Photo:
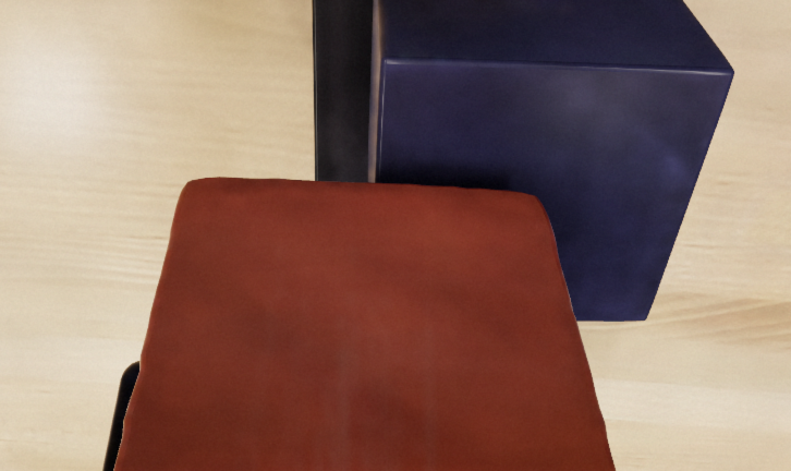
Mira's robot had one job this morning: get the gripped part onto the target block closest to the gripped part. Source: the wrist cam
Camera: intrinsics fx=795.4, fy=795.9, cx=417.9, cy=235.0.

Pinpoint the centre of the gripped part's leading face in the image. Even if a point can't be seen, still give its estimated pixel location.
(358, 301)
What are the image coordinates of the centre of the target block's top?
(534, 210)
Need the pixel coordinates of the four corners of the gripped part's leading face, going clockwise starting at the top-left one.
(182, 171), (542, 186), (486, 395), (211, 392)
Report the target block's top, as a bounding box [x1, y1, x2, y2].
[368, 58, 740, 324]
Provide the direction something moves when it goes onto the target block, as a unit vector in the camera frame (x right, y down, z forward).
[-0.06, -0.64, 0.77]
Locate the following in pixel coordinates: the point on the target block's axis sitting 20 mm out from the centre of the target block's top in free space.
(559, 301)
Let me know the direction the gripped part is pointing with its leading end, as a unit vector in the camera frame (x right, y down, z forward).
[-0.06, -0.69, 0.72]
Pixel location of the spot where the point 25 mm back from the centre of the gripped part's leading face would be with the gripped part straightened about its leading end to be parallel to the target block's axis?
(357, 430)
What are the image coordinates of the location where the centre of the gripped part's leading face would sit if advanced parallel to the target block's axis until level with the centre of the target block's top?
(358, 285)
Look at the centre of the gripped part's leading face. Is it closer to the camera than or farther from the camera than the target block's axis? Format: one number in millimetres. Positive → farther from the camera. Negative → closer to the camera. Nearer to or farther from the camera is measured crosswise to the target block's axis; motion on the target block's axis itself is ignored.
11.1
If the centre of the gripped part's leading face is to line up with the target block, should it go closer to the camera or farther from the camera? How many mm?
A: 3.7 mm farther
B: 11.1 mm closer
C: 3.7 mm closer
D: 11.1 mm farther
B
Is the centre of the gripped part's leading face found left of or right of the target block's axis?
left
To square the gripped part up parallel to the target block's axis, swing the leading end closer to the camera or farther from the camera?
farther
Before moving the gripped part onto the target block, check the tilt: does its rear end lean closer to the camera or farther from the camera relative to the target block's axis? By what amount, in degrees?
farther, 4°
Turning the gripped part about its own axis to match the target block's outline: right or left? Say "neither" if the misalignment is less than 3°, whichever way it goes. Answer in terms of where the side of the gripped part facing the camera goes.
neither
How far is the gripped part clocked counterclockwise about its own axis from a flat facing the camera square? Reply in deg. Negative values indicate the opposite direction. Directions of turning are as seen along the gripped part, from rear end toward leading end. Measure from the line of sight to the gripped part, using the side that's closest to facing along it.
-3
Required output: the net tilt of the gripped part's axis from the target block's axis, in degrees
4°
